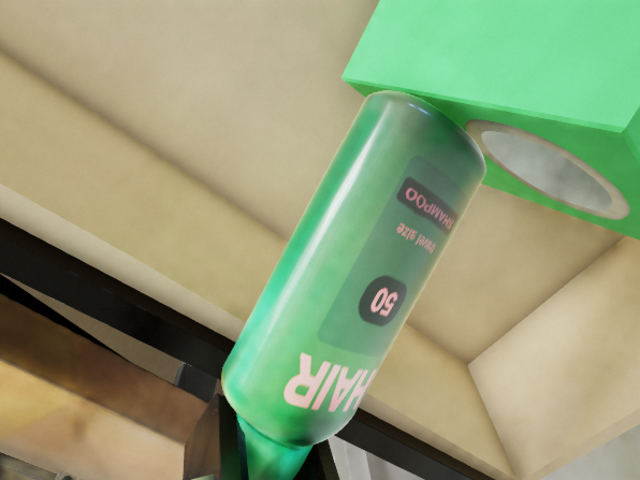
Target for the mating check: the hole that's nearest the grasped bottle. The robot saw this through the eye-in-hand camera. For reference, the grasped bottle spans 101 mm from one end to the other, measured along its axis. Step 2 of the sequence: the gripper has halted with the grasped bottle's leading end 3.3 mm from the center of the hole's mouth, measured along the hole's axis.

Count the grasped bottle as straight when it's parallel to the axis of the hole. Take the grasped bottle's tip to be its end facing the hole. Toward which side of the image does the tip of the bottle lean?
Left

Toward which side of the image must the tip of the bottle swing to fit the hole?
Right

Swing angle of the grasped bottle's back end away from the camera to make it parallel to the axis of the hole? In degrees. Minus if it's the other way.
5

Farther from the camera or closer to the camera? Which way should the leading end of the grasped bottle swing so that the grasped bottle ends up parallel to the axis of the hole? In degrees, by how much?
Closer, 5 degrees

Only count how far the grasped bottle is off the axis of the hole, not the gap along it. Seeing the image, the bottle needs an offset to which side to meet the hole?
The right

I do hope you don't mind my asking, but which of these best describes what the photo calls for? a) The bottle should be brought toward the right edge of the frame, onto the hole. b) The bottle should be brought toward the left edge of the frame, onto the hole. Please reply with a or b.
a

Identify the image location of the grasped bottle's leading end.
x=433, y=128

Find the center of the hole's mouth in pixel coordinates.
x=546, y=174

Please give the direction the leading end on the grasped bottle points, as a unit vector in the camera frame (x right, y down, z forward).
[0.47, -0.88, -0.09]

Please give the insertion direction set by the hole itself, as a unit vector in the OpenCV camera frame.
[0.46, -0.87, -0.18]

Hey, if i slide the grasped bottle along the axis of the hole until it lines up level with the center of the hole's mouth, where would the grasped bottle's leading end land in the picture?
x=440, y=116

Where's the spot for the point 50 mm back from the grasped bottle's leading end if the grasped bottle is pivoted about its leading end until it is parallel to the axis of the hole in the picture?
x=338, y=299
